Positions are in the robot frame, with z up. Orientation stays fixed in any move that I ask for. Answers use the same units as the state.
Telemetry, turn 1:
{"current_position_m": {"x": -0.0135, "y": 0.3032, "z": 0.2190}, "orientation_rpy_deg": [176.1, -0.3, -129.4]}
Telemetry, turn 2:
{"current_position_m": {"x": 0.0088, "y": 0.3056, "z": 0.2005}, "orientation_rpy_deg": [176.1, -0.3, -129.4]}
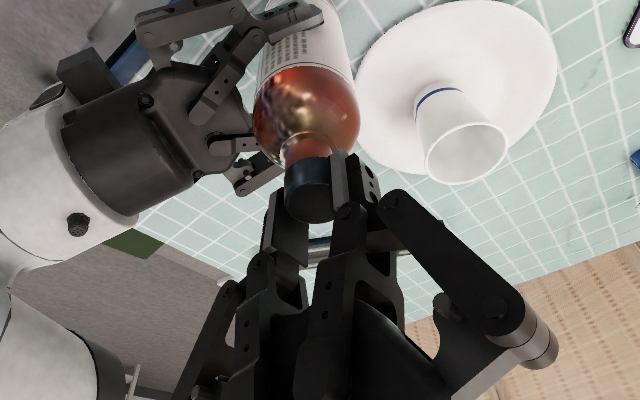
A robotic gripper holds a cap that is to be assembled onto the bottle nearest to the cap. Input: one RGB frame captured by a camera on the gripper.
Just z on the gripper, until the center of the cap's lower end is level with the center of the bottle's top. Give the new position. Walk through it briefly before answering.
Now at {"x": 0.0088, "y": 0.3056, "z": 0.2005}
Move by {"x": 0.0000, "y": 0.0000, "z": -0.0065}
x: 0.0088 + 0.0000 = 0.0088
y: 0.3056 + 0.0000 = 0.3056
z: 0.2005 - 0.0065 = 0.1940
Final answer: {"x": 0.0088, "y": 0.3056, "z": 0.1940}
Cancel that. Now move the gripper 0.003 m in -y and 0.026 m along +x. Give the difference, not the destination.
{"x": 0.0260, "y": -0.0030, "z": 0.0000}
